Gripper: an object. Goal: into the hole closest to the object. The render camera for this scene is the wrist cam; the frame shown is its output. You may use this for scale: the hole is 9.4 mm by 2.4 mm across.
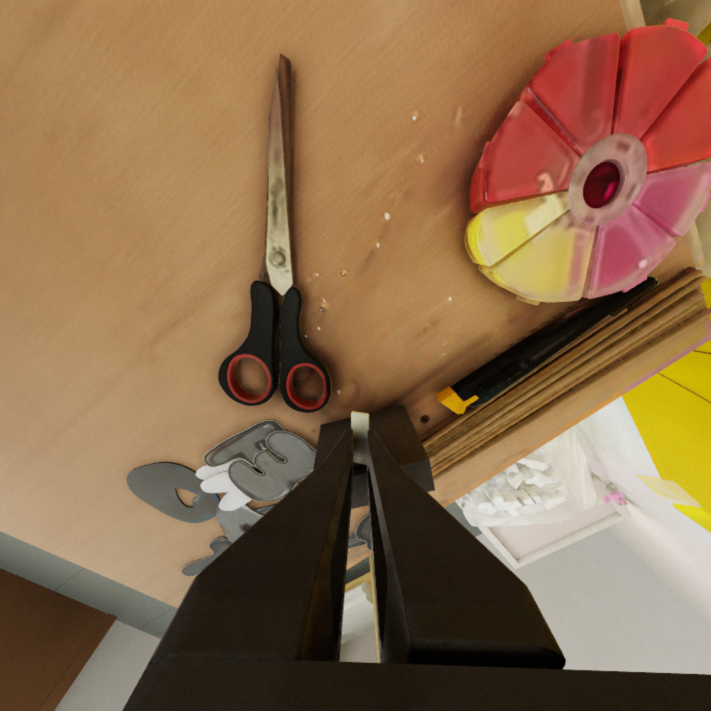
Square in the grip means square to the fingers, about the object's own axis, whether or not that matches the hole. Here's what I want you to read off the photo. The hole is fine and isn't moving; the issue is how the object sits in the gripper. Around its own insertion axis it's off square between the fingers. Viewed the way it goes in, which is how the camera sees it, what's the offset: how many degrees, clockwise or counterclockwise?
16 degrees clockwise
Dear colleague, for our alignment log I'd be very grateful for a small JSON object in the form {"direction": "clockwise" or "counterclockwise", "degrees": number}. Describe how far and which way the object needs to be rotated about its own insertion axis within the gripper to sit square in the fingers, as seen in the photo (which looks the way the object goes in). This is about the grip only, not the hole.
{"direction": "counterclockwise", "degrees": 16}
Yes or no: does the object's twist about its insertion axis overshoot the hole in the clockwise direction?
Yes
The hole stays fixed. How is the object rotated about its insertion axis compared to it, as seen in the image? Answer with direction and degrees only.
clockwise 20 degrees
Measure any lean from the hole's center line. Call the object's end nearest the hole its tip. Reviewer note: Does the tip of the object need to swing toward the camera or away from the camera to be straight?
The tip needs to swing 4° toward the camera.
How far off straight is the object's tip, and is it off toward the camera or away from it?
4°, away from the camera
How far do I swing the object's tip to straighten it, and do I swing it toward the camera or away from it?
4°, toward the camera
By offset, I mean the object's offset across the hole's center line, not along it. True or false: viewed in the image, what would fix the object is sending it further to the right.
False
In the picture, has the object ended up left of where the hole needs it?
No
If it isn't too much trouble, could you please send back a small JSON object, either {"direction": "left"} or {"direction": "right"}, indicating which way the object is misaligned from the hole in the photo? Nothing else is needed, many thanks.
{"direction": "right"}
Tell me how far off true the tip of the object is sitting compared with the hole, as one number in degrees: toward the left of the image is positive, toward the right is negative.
13°
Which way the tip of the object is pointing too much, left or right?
It points too much to the left.
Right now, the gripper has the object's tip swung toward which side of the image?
Left
